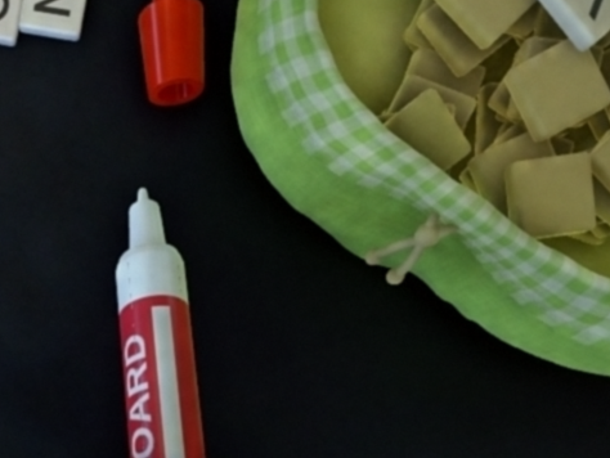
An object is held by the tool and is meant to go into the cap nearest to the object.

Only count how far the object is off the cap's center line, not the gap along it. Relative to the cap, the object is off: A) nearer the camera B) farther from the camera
A
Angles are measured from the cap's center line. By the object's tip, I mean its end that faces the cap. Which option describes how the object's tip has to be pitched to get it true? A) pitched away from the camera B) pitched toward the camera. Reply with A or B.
B
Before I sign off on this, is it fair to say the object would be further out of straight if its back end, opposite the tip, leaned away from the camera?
No
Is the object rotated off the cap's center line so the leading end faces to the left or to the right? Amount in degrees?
left, 1°
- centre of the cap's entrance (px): [175, 92]
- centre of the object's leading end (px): [142, 189]
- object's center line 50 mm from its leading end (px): [157, 354]
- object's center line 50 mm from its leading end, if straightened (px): [155, 371]
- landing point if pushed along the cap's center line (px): [133, 70]
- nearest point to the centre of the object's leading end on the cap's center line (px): [183, 203]
